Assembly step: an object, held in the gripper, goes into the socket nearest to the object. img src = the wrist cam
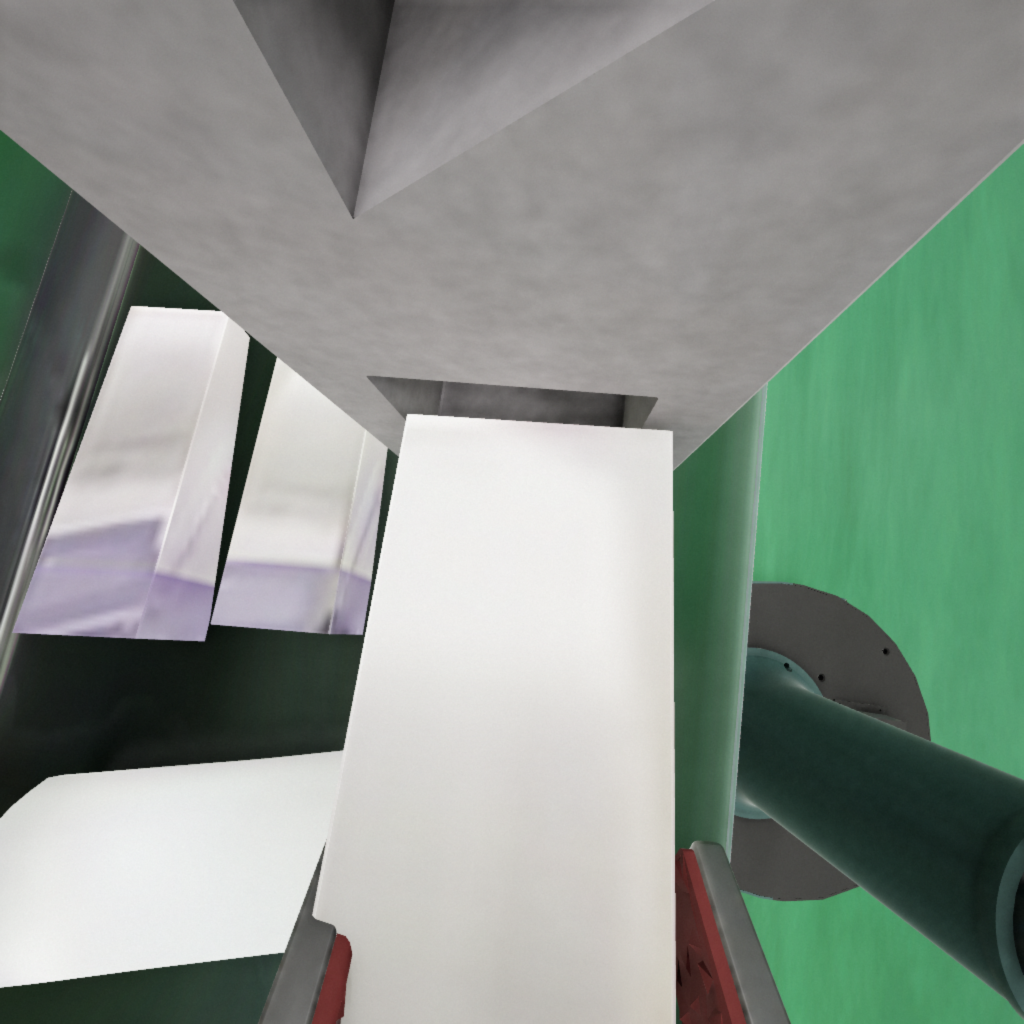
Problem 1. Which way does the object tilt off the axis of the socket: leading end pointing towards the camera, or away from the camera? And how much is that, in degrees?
away, 9°
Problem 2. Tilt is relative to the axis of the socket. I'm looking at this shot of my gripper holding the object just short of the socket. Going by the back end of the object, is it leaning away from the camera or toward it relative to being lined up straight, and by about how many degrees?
Toward the camera, 9°
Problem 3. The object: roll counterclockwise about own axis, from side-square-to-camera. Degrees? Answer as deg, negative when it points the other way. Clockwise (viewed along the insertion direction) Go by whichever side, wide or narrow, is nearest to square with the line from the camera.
2
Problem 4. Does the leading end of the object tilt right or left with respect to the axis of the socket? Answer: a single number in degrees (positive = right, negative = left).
-1
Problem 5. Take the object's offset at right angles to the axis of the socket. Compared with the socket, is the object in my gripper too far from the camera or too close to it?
It's too far from the camera.
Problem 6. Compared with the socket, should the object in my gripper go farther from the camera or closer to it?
It should go closer to the camera.
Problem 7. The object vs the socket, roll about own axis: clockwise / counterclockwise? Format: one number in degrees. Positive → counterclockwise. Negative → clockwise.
-1
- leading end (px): x=536, y=469
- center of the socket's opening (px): x=517, y=430
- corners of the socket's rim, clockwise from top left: x=365, y=375, x=659, y=397, x=619, y=467, x=432, y=450
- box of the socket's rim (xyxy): [365, 375, 659, 467]
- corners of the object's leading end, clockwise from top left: x=405, y=413, x=673, y=430, x=626, y=507, x=449, y=493
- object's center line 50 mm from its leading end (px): x=515, y=702
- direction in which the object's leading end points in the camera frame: [0.10, -0.95, 0.29]
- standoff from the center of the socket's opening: 6.5 mm
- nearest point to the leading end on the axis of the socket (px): x=513, y=459
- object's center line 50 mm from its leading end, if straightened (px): x=510, y=695
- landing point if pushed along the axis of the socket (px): x=539, y=442
